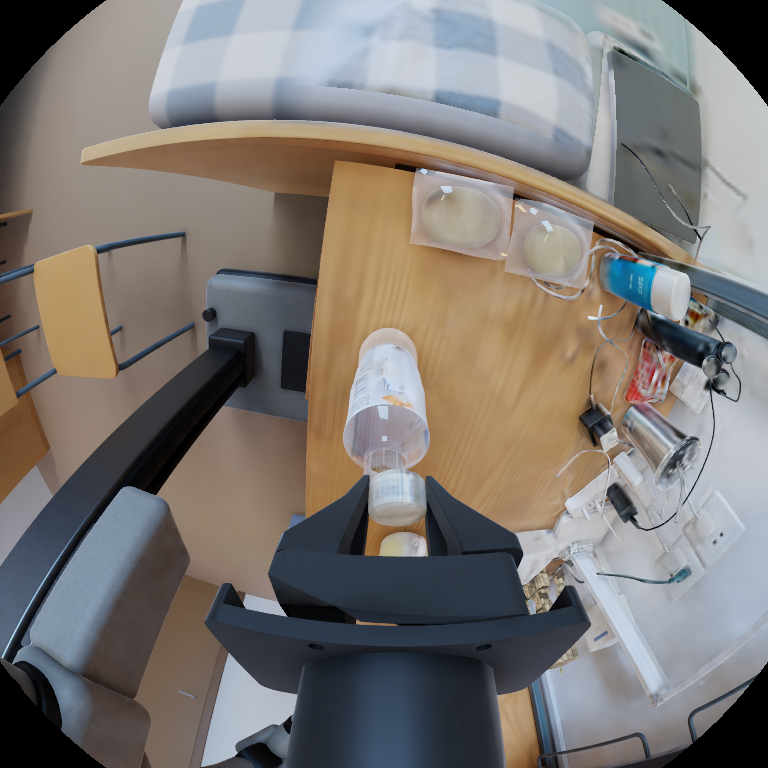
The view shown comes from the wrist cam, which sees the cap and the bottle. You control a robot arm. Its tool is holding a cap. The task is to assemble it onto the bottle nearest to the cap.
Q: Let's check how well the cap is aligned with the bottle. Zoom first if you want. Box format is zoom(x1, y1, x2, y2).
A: zoom(330, 420, 490, 580)
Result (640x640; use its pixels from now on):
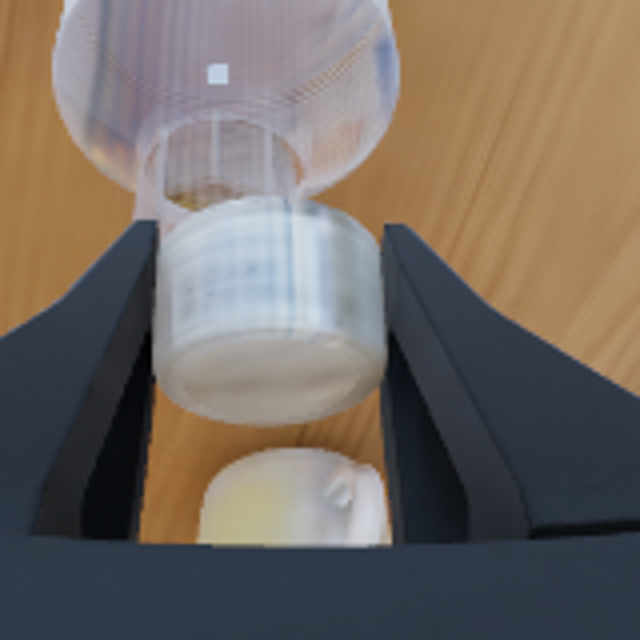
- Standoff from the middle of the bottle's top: 16 mm
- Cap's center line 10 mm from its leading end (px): (269, 317)
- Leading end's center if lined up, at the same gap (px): (211, 317)
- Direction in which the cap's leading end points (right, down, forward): [0.00, -0.63, 0.77]

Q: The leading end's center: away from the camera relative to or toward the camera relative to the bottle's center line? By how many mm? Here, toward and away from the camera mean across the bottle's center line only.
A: 13 mm toward
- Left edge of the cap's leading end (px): (163, 253)

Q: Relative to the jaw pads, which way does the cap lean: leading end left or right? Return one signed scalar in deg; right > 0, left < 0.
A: -2
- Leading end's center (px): (267, 252)

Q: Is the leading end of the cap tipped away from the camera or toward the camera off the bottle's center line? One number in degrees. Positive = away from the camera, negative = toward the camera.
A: -12

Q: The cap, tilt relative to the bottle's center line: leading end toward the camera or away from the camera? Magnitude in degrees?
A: 12 deg toward
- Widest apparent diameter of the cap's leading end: 207 px
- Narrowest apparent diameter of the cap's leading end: 112 px
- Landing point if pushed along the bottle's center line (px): (265, 171)
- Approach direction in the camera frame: [0.02, -0.46, 0.89]
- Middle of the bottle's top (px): (214, 236)
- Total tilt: 12 deg
